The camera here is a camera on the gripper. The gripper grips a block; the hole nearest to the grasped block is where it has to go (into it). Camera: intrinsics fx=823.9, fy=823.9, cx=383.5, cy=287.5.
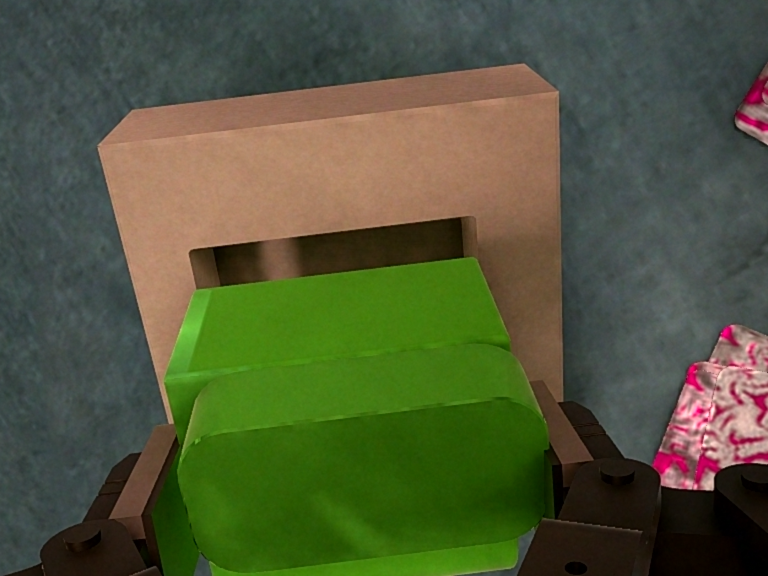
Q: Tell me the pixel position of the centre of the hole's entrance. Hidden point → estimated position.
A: [350, 361]

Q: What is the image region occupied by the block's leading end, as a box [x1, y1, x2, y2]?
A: [192, 255, 490, 519]

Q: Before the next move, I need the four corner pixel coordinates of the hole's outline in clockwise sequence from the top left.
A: [187, 249], [475, 214], [490, 457], [240, 488]

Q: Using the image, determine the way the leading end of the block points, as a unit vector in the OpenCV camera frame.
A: [-0.06, -0.42, 0.90]

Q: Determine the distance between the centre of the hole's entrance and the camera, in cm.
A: 19.7 cm

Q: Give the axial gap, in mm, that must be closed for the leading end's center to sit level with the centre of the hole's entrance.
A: 9.3 mm

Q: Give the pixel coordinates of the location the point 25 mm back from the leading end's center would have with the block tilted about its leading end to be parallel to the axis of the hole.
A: [355, 463]

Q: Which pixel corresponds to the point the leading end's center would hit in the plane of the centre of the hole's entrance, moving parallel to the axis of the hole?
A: [351, 375]

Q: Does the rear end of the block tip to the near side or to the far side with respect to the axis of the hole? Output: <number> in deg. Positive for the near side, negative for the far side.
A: 0

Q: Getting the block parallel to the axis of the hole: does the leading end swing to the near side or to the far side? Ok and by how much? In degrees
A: 0°

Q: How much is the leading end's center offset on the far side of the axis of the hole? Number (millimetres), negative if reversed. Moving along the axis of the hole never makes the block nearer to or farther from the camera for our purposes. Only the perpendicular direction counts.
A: 4.0

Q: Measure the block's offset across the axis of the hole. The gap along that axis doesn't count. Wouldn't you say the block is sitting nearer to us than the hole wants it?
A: No

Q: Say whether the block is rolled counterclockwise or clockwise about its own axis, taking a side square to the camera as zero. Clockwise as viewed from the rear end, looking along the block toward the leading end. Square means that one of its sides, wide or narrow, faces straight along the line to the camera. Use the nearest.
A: Counterclockwise

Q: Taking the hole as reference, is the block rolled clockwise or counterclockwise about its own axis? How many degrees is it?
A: 0°
